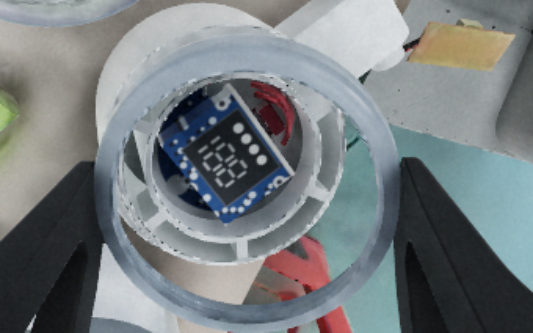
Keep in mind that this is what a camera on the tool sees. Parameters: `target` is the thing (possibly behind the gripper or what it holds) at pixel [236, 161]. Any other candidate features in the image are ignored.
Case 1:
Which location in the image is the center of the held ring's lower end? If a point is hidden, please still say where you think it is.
[247, 181]
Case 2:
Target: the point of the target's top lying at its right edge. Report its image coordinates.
[347, 152]
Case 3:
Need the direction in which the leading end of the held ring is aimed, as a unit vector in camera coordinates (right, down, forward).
[0.06, -0.28, 0.96]
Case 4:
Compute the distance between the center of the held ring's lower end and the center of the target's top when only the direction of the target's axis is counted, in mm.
11
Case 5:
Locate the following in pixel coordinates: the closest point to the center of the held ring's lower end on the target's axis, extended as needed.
[249, 180]
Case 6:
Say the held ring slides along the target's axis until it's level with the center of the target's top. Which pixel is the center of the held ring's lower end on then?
[234, 162]
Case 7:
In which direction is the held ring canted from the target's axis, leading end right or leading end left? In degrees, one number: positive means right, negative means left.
16
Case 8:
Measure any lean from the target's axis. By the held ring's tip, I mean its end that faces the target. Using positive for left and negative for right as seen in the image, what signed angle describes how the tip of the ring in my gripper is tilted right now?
-16°
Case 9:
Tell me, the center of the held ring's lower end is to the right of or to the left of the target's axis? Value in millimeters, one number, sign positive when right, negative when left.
0
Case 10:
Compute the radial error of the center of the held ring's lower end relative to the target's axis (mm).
0
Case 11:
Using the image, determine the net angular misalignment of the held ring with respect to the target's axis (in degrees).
16
